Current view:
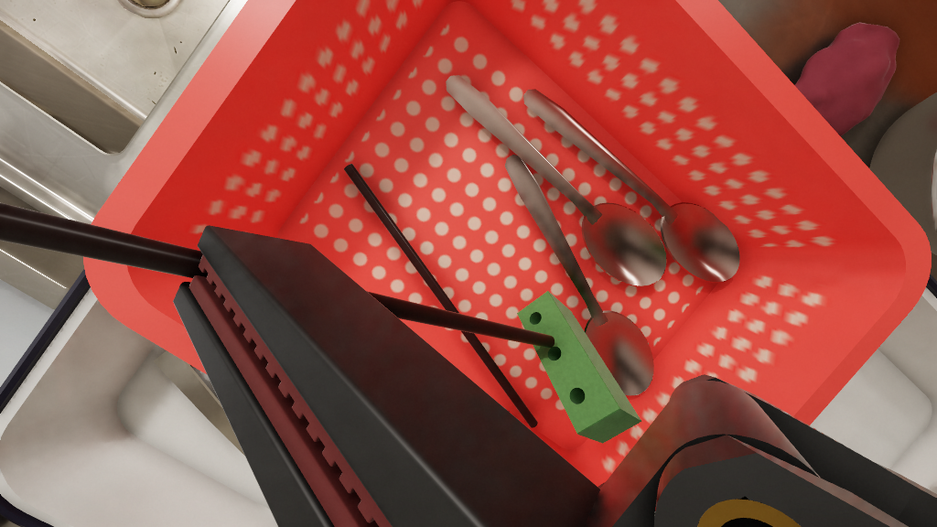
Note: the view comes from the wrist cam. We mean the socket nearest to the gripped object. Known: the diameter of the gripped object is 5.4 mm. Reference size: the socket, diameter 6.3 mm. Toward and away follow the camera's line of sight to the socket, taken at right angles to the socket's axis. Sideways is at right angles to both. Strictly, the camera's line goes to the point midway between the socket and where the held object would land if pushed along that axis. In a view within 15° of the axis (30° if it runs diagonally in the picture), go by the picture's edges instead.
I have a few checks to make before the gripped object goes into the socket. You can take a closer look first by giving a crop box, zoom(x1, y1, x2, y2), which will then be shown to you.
zoom(500, 290, 600, 390)
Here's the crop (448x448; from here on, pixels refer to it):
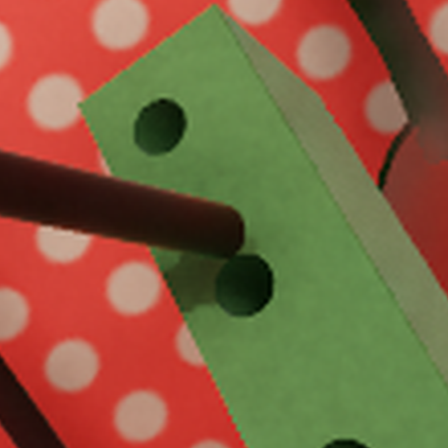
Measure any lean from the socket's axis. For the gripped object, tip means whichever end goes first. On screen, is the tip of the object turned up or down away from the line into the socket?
up
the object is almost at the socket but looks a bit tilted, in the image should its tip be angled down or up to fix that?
its tip should be angled down.
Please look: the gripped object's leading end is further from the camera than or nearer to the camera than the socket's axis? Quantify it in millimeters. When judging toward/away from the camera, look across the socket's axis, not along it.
Further, 1.5 mm
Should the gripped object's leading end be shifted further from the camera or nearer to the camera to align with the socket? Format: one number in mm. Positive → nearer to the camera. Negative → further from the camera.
1.5
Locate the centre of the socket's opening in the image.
(244, 285)
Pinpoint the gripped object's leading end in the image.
(222, 232)
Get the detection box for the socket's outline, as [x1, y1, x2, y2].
[214, 253, 274, 317]
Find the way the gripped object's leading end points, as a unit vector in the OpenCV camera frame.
[0.68, 0.26, 0.68]
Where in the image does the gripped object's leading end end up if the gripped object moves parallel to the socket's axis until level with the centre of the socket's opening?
(249, 251)
